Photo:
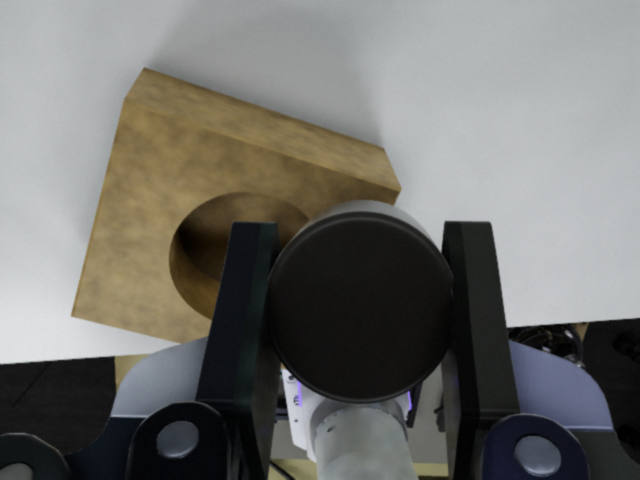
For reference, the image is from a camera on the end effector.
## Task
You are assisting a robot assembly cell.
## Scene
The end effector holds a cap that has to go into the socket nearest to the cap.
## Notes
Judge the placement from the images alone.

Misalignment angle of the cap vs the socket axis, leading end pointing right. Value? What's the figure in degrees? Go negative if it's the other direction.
+6
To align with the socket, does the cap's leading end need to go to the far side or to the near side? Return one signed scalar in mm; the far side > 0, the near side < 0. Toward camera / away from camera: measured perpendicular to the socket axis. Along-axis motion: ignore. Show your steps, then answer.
Leading end at (361, 280), socket at (247, 263)
Gap along the axis ≈ 11.3 mm
Pushed straight in, it lands at (354, 251)
Its miss has a component of 1.3 px to the near side
Scale that way ≈ 4.28 px/mm
Offset = 1.3 / 4.28 = 0.3 mm
=> +0.3
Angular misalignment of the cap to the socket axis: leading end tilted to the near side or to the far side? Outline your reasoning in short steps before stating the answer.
If it were straight, the cap would be seen about 33° from end-on
It's seen about 9° from end-on
Its tail end leans 33 - 9 = 24° to the near side, so its leading end points to the far side
=> far side
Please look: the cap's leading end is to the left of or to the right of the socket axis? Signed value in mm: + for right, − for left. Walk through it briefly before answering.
Leading end at (361, 280), socket at (247, 263)
Gap along the axis ≈ 11.3 mm
Pushed straight in, it lands at (354, 251)
Its miss has a component of 108.1 px right
Scale that way ≈ 4.93 px/mm
Offset = 108.1 / 4.93 = 21.9 mm
=> +21.9
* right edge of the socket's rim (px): (325, 255)
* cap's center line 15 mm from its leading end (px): (360, 294)
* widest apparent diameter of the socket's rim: 155 px
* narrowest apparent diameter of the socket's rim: 135 px
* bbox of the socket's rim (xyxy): [168, 191, 323, 327]
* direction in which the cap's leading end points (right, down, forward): [0.07, -0.09, 0.99]
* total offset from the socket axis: 21.9 mm
